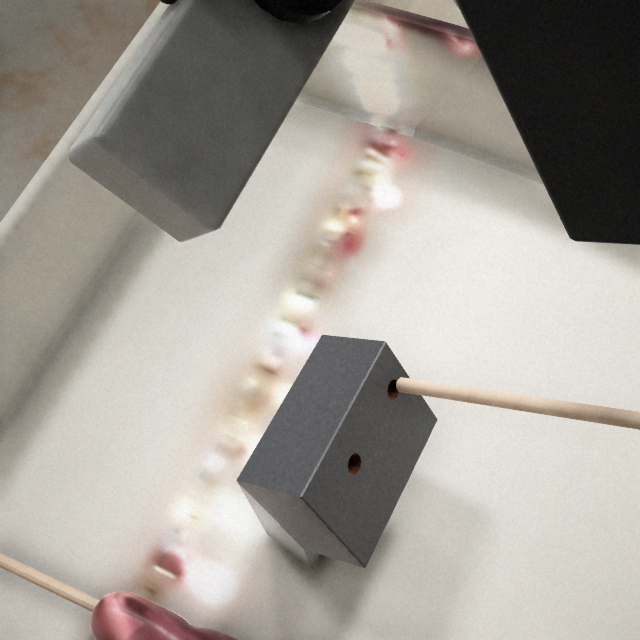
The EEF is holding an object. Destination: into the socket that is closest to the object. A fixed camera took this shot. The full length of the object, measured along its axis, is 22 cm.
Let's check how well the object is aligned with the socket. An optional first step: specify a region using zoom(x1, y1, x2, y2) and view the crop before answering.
zoom(370, 320, 480, 430)
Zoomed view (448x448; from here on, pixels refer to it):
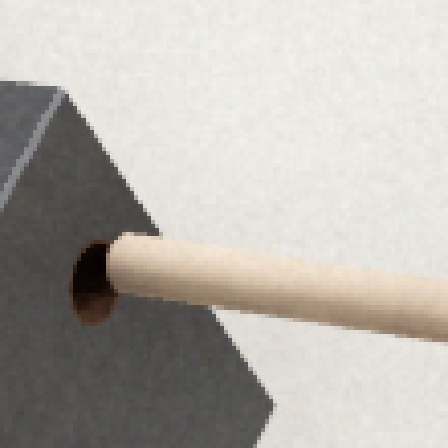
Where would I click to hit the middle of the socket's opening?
[95, 282]
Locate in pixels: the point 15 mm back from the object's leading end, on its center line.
[306, 291]
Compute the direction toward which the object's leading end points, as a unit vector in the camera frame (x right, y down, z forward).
[-0.76, -0.08, 0.64]
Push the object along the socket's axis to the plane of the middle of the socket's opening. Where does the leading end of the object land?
[86, 257]
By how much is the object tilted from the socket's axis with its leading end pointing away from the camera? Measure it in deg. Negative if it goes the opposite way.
-0.5
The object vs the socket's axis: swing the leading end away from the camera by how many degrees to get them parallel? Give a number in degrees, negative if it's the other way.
0.5
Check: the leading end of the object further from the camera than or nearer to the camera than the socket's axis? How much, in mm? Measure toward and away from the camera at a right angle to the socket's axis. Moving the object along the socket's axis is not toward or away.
Nearer, 1.5 mm
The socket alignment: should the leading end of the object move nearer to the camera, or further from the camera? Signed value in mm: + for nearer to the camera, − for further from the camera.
-1.5
